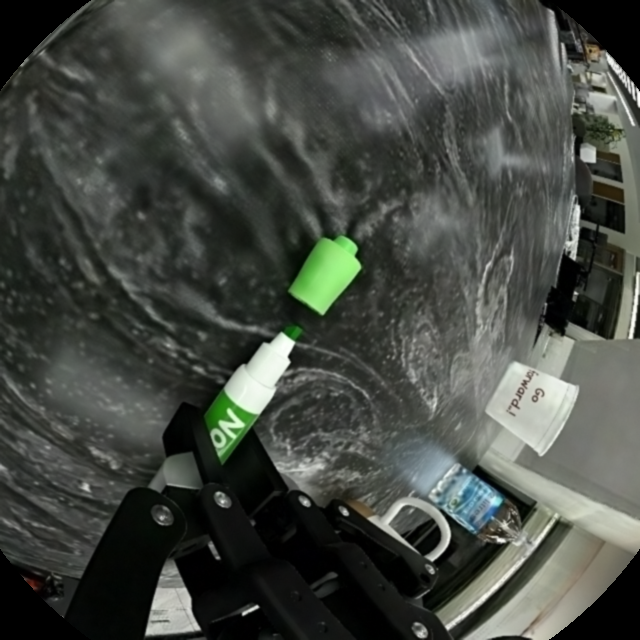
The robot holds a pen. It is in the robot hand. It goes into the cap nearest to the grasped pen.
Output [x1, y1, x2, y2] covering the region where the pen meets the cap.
[230, 250, 370, 390]
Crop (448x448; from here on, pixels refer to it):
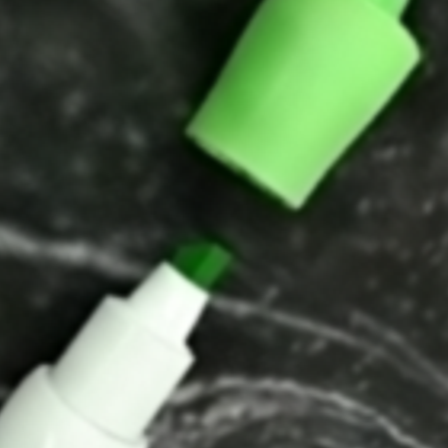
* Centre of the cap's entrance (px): (240, 171)
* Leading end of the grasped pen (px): (217, 245)
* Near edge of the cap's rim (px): (241, 168)
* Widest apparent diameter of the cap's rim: 113 px
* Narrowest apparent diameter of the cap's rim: 5 px
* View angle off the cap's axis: 87.4°
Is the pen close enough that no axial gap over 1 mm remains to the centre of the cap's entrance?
No
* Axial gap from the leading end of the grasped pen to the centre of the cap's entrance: 8.3 mm
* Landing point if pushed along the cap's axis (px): (260, 184)
